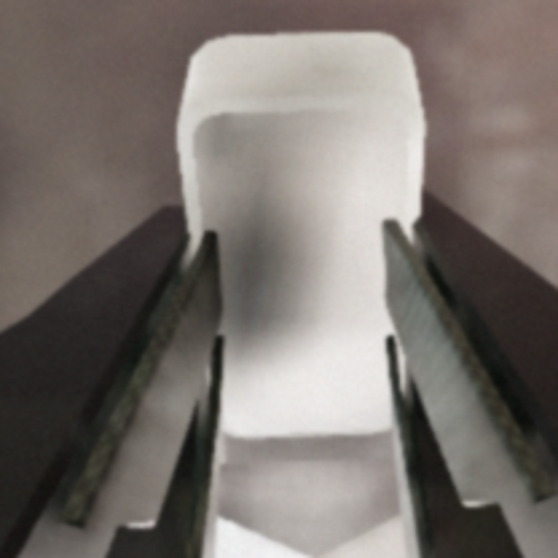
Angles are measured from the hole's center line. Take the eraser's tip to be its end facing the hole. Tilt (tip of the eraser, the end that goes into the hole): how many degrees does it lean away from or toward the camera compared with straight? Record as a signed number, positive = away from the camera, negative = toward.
4°
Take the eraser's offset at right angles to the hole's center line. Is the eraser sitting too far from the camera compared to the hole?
No
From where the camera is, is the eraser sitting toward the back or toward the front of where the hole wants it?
front
